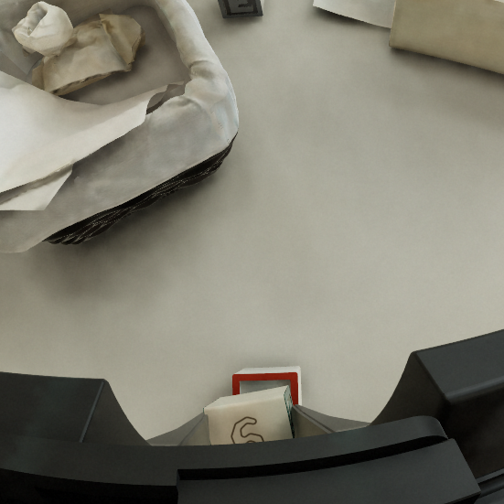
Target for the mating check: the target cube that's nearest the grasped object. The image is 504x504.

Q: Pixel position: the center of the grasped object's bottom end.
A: (261, 423)
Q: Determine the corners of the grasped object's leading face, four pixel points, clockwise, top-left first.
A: (220, 397), (288, 384), (302, 448), (233, 459)
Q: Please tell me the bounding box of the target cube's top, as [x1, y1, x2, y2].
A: [231, 371, 299, 435]
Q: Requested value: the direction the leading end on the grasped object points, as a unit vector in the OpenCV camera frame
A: [0.19, 0.36, 0.91]
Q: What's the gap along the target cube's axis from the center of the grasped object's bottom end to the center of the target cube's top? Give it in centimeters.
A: Hard to tell from nearly end-on: probably 0.00 to 1.90 cm. A look from the side would settle it.
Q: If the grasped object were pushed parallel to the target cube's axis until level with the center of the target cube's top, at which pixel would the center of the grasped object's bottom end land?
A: (263, 419)
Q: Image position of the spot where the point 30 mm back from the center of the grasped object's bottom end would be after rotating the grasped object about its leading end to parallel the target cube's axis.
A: (250, 440)
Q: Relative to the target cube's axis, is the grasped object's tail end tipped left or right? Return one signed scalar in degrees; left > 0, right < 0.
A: -1
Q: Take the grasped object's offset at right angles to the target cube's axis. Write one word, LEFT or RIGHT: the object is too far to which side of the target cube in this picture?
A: LEFT
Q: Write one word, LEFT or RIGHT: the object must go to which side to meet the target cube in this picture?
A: RIGHT
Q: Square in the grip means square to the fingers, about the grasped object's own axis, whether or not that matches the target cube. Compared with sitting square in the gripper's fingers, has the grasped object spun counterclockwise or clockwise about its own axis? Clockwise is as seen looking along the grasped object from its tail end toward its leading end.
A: Counterclockwise
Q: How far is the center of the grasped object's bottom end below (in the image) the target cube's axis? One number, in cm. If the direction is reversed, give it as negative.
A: 0.70
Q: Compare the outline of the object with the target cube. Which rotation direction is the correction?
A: Clockwise
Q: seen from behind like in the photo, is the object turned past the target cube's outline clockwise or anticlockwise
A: anticlockwise
